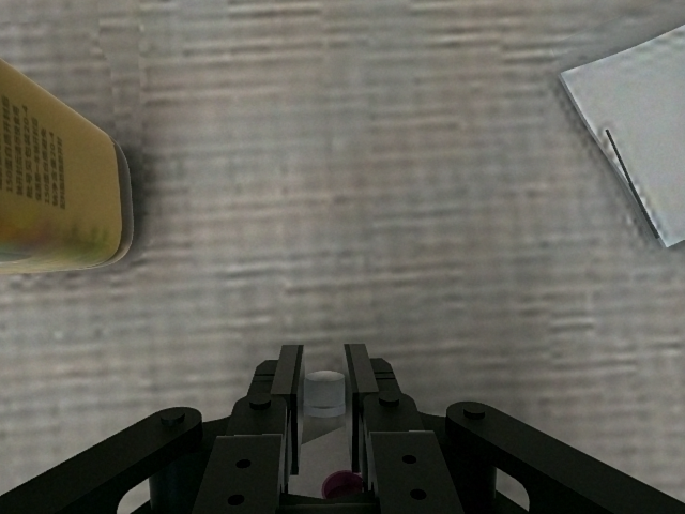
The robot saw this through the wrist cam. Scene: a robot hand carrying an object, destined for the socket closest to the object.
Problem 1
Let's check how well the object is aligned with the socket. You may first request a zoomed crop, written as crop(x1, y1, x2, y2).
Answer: crop(240, 314, 440, 514)
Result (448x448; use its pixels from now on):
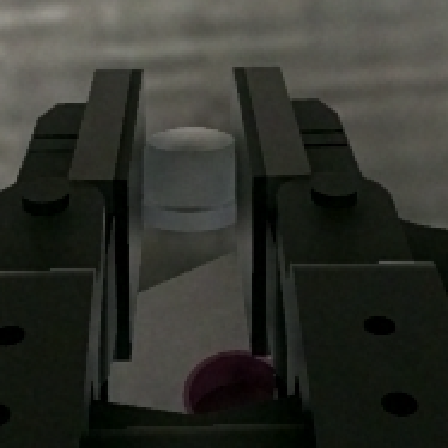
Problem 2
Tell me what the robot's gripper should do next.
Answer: Swing the object's tail end 23.4° to the near side, pivoting on its leading end. Shift the object 6.6 mm right and 2.3 mm to the far side. Then slide it straight in.
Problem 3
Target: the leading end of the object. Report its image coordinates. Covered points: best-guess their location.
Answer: (190, 214)
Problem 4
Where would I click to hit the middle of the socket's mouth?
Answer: (238, 394)
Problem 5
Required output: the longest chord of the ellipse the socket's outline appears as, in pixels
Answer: 98 px
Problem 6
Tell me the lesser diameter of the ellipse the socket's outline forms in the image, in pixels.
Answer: 81 px
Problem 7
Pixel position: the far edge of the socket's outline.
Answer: (236, 354)
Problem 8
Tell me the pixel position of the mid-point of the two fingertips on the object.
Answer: (188, 153)
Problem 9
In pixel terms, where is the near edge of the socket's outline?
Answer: (239, 437)
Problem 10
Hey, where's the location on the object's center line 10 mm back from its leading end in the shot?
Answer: (190, 143)
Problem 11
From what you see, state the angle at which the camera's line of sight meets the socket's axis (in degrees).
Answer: 39.3°
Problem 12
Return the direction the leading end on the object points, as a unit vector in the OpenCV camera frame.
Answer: [0.00, 1.00, 0.04]
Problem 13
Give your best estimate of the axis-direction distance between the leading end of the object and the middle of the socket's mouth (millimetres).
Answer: 38.6 mm
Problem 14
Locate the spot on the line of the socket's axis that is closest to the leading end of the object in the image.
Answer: (238, 202)
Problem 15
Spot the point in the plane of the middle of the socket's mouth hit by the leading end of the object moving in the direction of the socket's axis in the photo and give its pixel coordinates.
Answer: (195, 407)
